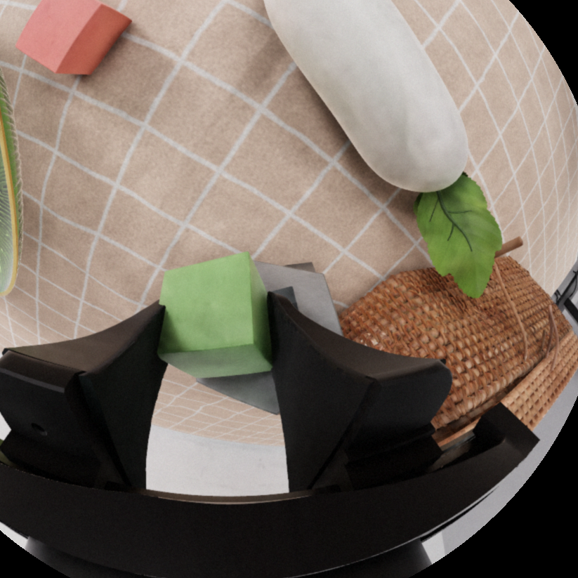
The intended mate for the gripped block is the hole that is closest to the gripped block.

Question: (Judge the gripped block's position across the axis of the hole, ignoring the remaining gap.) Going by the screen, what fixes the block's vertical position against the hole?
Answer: Bring it higher
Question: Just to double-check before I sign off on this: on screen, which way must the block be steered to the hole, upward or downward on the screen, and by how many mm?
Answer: Upward, 6.4 mm
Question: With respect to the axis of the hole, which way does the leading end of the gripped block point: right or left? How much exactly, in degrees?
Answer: right, 1°
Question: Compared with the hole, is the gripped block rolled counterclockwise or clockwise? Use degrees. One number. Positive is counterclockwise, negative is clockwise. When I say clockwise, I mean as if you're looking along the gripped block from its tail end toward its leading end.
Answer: -3
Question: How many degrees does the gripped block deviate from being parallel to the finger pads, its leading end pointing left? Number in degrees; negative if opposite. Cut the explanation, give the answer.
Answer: -22
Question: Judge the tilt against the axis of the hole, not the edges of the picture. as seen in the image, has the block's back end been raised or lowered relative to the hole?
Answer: it's been raised.
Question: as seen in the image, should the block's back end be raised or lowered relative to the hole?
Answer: it should be lowered.
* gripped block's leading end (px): [234, 338]
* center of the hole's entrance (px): [262, 328]
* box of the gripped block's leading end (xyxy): [196, 297, 277, 378]
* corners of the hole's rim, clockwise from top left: [222, 303], [292, 285], [309, 356], [228, 372]
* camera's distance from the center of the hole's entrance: 11.9 cm
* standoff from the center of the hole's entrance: 9.2 mm
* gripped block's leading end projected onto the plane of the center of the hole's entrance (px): [240, 343]
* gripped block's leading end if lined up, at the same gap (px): [257, 322]
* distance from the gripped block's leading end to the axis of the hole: 12.3 mm
